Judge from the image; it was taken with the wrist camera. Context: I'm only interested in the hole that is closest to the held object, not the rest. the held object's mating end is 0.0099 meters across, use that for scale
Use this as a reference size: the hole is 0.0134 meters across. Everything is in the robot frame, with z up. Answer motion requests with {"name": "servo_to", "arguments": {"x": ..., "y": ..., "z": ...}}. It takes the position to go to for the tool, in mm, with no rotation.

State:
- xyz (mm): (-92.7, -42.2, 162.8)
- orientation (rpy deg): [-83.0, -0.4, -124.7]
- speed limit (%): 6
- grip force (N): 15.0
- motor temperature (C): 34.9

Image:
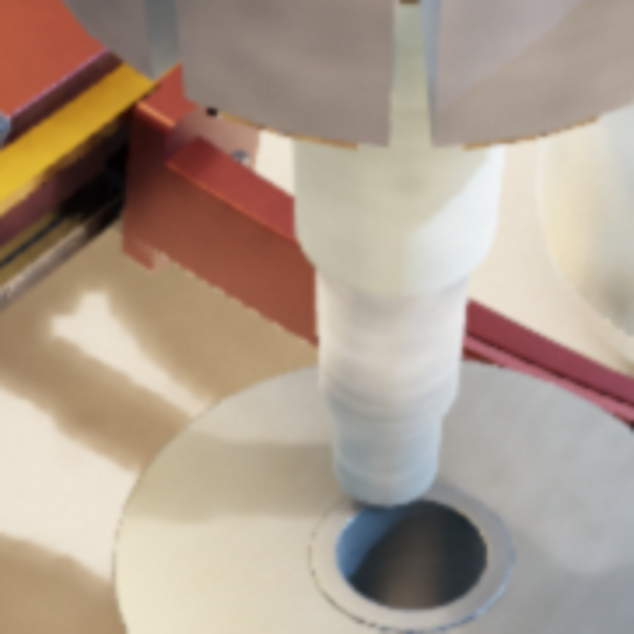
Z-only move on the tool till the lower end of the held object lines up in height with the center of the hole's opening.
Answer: {"name": "servo_to", "arguments": {"x": -92.7, "y": -42.2, "z": 161.3}}
